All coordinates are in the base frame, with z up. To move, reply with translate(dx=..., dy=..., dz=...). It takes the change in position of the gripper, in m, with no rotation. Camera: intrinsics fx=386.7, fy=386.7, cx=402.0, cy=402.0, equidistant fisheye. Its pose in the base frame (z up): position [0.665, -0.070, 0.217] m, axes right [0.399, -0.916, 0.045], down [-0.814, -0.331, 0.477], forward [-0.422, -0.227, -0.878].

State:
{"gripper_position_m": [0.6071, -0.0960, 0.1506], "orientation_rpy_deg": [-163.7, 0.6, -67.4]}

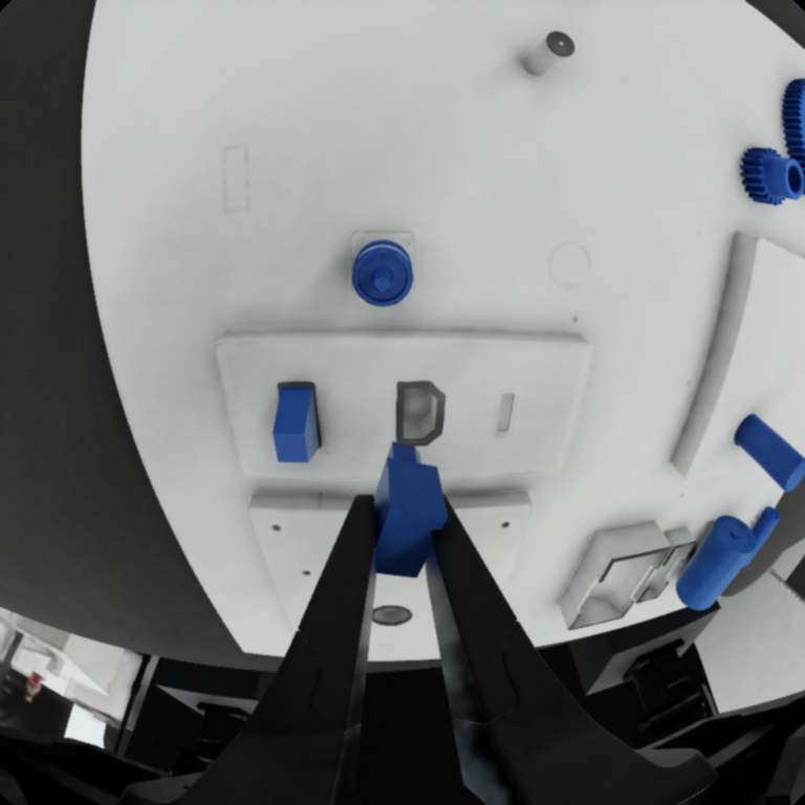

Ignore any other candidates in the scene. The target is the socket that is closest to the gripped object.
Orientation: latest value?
[-163.7, 0.6, -67.4]
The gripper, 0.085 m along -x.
translate(dx=-0.0850, dy=0.0000, dz=0.0000)
